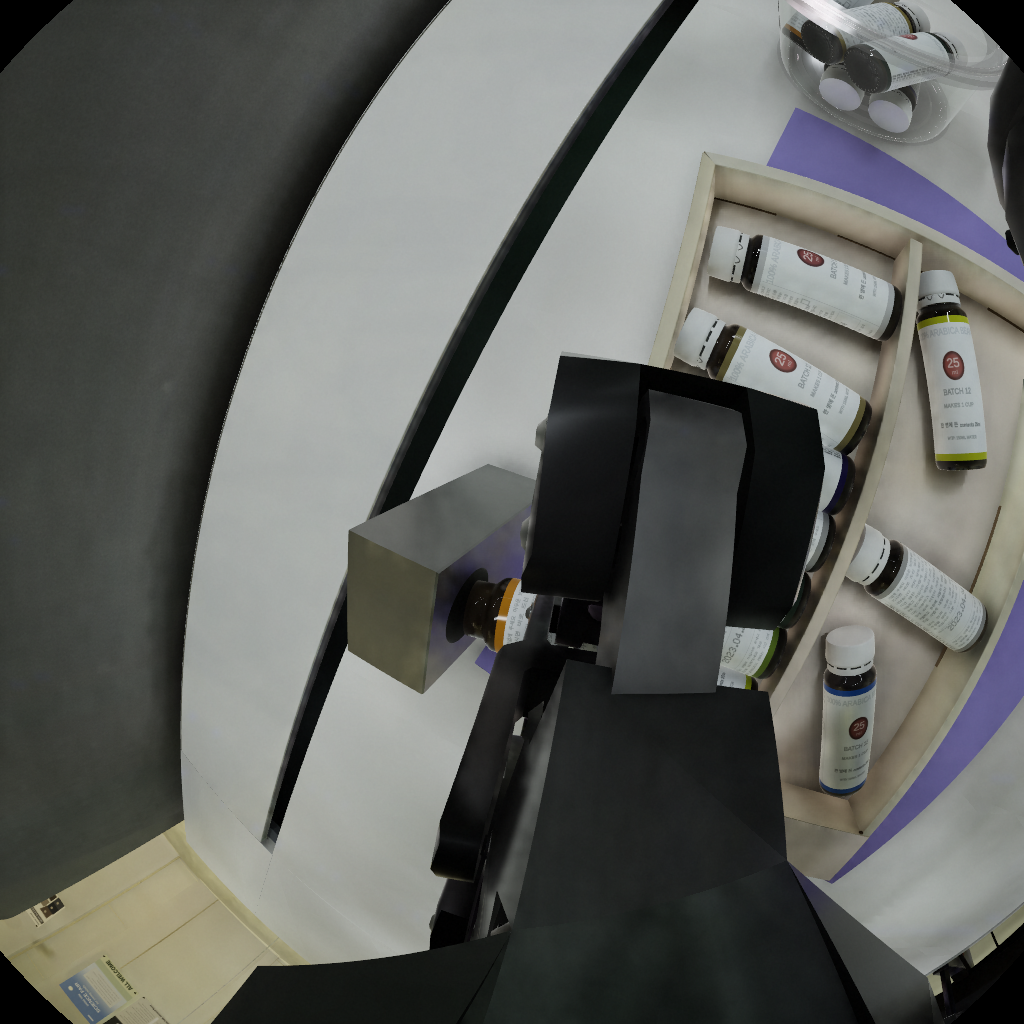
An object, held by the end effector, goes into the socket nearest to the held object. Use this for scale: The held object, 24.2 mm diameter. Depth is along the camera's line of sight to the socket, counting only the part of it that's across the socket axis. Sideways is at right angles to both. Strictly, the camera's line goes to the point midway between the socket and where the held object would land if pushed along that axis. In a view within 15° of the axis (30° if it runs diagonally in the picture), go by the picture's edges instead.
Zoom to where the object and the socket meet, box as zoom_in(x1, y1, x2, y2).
zoom_in(390, 520, 530, 660)
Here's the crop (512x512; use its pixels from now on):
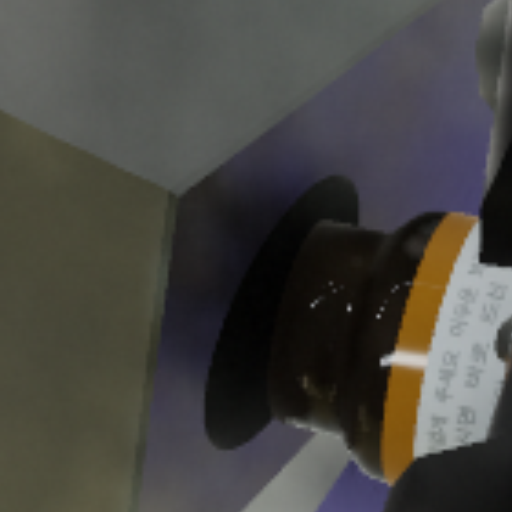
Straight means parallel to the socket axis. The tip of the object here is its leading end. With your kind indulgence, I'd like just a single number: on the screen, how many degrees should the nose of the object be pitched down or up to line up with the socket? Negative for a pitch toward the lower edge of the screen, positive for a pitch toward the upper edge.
+11°
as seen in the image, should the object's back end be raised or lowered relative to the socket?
it should be lowered.
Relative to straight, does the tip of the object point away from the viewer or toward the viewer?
toward
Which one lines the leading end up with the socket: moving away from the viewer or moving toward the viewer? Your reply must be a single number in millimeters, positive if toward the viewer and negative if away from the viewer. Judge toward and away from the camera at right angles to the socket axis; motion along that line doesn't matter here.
-2.6
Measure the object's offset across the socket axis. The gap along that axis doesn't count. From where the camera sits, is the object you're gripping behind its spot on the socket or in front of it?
In front
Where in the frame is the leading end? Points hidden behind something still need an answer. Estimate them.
x=305, y=321
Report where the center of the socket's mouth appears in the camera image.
x=285, y=314
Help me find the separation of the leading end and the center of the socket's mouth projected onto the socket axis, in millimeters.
2.8
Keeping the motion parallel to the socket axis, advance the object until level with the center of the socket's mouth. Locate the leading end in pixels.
x=277, y=308
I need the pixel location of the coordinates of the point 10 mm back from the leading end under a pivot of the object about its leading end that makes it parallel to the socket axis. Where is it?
x=406, y=367
